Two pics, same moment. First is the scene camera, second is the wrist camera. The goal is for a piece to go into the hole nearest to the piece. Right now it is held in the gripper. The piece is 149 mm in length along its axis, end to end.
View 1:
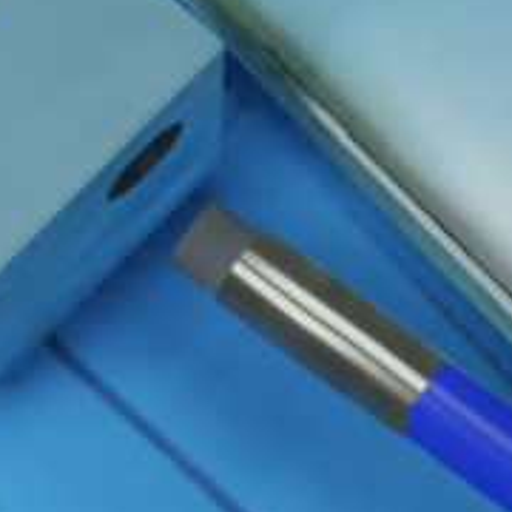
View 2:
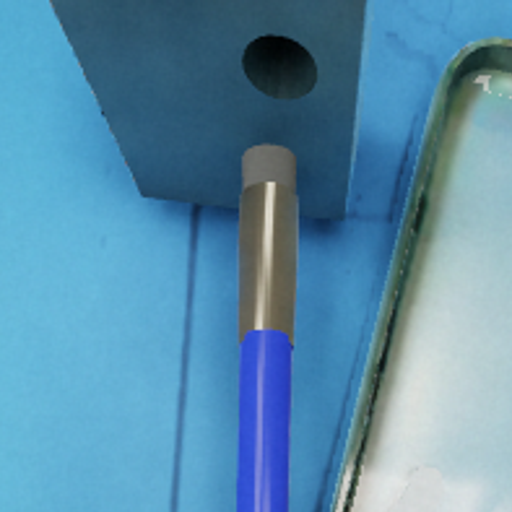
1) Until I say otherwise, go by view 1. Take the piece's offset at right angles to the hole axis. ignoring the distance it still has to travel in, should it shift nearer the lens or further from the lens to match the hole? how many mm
nearer the lens, 6.4 mm

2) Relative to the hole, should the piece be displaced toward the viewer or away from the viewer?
Toward the viewer

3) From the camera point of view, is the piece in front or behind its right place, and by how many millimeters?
Behind, 6.4 mm

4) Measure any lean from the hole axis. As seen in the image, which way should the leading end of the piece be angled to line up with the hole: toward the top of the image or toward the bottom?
top

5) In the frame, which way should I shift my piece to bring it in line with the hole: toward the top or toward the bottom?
top

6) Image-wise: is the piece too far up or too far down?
Too far down
